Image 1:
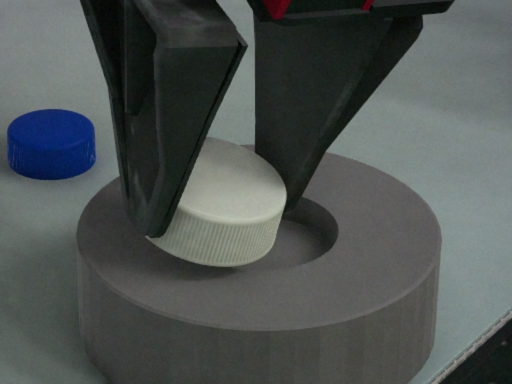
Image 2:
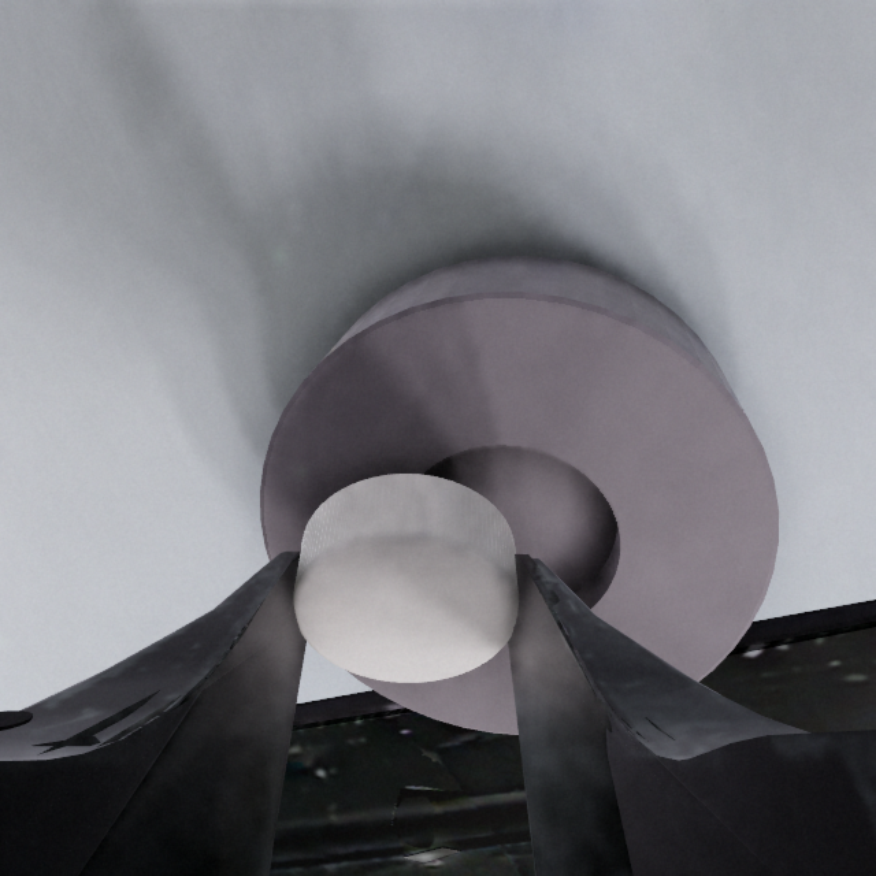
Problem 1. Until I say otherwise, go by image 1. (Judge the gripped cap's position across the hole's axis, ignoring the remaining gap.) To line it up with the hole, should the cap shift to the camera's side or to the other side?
the other side

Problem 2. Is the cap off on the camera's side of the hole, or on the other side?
the camera's side

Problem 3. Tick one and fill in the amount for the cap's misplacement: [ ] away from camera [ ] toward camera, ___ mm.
Toward camera, 9.5 mm

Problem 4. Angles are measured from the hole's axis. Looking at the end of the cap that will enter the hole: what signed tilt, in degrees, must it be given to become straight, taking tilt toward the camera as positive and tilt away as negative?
5°

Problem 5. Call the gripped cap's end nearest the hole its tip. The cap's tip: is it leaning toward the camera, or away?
away

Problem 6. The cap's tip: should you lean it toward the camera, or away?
toward

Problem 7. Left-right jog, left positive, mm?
-16.5 mm

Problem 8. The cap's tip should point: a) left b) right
b
